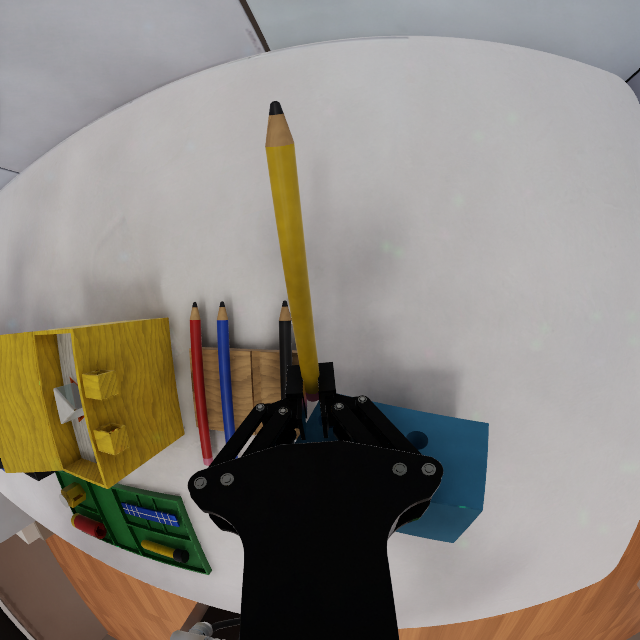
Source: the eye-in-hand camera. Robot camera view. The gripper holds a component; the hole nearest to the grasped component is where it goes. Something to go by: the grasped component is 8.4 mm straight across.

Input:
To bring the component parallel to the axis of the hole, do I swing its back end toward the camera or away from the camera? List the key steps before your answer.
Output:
Leading end at (313, 395)
50 mm back along its center line: (302, 321)
If it were straight, that would be at (302, 311)
The difference has a component of 9.3 px toward the camera
At about 1.31 px/mm, that's 9.3 / 1.31 = 7.1 mm
Its back end leans asin(7.1 / 50) = 8° that way, so its leading end points away from the camera
Answer: Away
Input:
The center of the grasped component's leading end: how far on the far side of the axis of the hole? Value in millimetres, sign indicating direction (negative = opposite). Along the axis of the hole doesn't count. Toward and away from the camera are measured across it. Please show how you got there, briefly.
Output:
Leading end at (313, 395), hole at (328, 419)
Gap along the axis ≈ 16.9 mm
Pushed straight in, it lands at (316, 416)
Its miss has a component of 4.4 px away from the camera
Scale that way ≈ 1.41 px/mm
Offset = 4.4 / 1.41 = 3.1 mm
Answer: 3.1
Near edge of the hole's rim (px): (330, 428)
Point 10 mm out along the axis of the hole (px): (327, 407)
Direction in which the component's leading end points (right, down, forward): [0.07, 0.75, 0.65]
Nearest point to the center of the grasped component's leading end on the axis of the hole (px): (326, 398)
